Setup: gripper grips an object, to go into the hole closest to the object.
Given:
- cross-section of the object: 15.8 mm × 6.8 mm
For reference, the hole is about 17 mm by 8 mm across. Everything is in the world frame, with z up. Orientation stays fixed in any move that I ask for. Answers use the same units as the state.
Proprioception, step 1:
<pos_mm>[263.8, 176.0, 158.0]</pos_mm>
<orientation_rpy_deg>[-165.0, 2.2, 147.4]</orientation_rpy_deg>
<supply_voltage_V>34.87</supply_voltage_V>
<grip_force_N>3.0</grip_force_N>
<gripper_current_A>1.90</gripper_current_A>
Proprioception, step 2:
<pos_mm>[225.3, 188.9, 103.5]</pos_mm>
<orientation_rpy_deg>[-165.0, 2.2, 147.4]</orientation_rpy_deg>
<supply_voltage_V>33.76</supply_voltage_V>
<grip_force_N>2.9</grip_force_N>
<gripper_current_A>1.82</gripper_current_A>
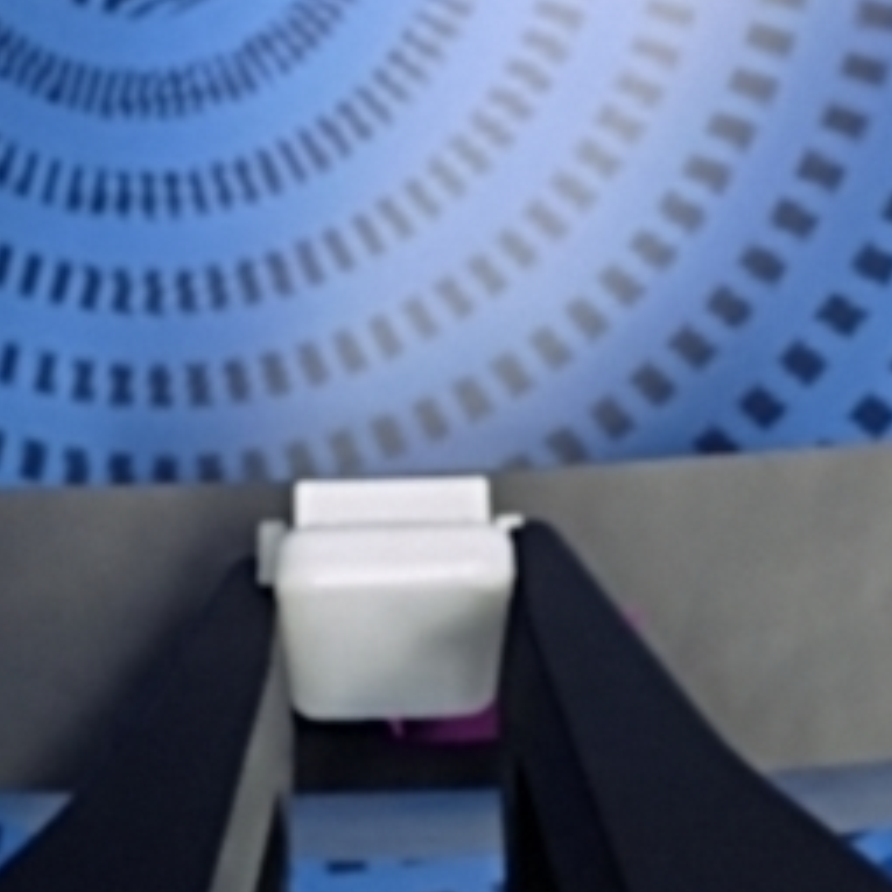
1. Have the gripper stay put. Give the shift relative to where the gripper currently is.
[0.0, 0.0, 0.0]
